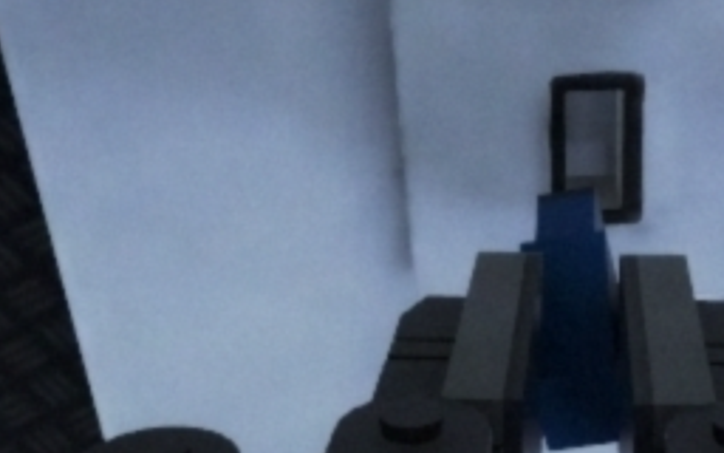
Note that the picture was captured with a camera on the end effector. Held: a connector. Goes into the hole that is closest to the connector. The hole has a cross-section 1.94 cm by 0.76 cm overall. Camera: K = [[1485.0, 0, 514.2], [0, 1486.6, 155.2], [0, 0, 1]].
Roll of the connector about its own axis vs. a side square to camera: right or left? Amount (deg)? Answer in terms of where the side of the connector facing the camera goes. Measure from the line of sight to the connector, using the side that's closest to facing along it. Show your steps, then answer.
Across its leading end, its midline runs from [554, 258] to [610, 249]
Square to the camera, that would run from [553, 253] to [610, 254]
So it's rolled about 12° left
So: 12 degrees left
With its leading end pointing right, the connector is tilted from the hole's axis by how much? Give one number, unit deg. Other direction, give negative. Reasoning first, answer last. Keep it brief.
Leading end at [582, 254]
20 mm back along its center line: [581, 372]
If it were straight, that would be at [596, 375]
The difference has a component of 14.3 px left
At about 9.66 px/mm, that's 14.3 / 9.66 = 1.5 mm
Its rear end leans asin(1.5 / 20) = 4° that way, so its leading end points right
So: 4
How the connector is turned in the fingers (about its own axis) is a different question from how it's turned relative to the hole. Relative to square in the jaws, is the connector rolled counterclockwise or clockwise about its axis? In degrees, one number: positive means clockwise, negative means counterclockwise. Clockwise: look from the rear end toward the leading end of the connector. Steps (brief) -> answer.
Across its leading end, its midline runs from [554, 258] to [610, 249]
Square in the fingers, that would run from [553, 253] to [610, 254]
So it's rolled about 12° counterclockwise
So: -12
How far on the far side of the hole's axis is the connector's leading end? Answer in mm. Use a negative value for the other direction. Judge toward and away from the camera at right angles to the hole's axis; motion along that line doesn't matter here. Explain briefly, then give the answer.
Leading end at [582, 254], hole at [594, 153]
Gap along the axis ≈ 24.1 mm
Pushed straight in, it lands at [568, 135]
Its miss has a component of 21.0 px to the near side
Scale that way ≈ 6.38 px/mm
Offset = 21.0 / 6.38 = 3.3 mm
So: -3.3
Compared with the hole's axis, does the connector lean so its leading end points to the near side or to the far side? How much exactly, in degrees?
2 degrees to the far side
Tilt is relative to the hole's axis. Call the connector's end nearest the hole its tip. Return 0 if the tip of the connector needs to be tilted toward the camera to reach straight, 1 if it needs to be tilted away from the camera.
0
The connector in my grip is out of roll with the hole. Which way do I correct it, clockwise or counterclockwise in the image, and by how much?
Clockwise, by 11°.
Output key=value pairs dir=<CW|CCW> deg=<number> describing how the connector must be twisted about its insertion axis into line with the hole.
dir=CW deg=11
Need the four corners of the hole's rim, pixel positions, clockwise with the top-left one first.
[564, 91], [624, 89], [622, 212], [565, 214]
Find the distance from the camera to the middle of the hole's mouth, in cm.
19.2 cm
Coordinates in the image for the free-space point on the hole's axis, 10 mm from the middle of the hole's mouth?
[600, 200]
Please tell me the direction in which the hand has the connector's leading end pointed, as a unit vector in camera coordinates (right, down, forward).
[0.04, -0.56, 0.83]
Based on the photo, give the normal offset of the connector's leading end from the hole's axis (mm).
4.4
